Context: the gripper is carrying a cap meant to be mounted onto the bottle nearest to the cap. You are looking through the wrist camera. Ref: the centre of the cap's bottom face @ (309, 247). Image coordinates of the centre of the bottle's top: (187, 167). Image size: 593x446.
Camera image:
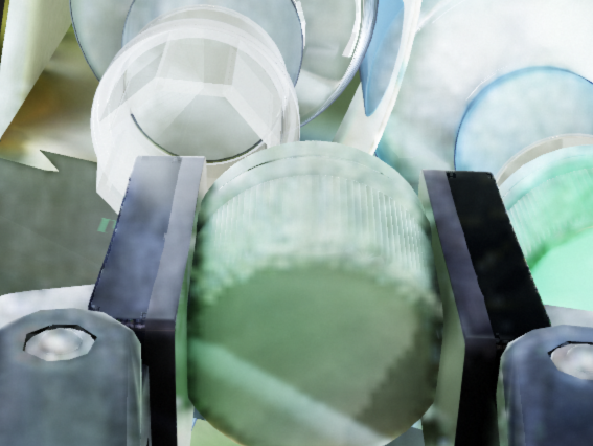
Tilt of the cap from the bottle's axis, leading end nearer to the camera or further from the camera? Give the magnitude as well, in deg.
nearer, 5 deg
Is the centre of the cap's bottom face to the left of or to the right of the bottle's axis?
right
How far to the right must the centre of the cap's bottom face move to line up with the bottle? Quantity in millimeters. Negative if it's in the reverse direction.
-13.7
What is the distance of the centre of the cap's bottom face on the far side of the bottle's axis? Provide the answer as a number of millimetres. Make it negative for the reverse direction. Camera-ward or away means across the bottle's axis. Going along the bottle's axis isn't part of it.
4.7
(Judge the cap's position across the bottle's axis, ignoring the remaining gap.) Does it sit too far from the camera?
Yes.
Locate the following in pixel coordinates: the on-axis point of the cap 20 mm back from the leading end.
(312, 364)
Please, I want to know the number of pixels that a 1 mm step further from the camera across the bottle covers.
8.6
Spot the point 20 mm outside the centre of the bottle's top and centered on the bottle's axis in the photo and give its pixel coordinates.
(169, 252)
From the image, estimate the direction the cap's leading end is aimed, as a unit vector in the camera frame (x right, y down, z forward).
[0.03, -0.56, 0.83]
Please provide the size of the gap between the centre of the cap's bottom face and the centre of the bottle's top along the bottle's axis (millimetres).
6.9 mm
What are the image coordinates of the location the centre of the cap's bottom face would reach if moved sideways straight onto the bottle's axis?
(181, 193)
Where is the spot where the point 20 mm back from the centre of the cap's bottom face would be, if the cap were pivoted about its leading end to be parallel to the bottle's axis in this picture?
(311, 348)
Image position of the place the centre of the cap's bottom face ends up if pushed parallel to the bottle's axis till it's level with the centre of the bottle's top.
(309, 218)
